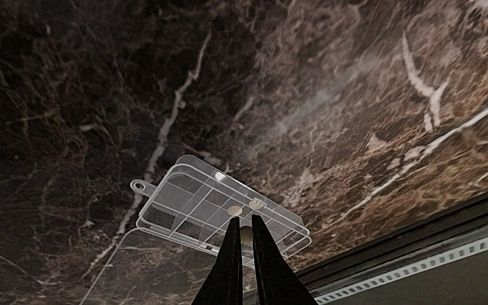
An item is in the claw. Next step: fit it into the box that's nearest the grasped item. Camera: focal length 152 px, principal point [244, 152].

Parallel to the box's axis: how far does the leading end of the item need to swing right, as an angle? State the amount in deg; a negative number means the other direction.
0

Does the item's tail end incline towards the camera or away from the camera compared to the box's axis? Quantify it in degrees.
towards, 12°

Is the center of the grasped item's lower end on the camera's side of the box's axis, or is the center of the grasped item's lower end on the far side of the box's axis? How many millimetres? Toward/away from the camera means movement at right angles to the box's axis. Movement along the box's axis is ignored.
camera's side, 4.5 mm

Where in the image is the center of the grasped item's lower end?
[245, 231]

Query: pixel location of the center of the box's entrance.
[245, 223]

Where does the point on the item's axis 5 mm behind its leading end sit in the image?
[246, 237]

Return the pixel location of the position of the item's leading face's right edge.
[254, 230]

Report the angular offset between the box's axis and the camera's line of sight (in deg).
55°

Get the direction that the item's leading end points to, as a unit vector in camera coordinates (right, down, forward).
[-0.04, -0.30, 0.95]

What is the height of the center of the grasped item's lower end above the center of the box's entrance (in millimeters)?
8.7 mm

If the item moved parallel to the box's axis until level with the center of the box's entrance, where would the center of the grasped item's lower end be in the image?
[245, 219]

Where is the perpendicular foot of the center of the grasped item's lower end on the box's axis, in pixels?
[246, 235]
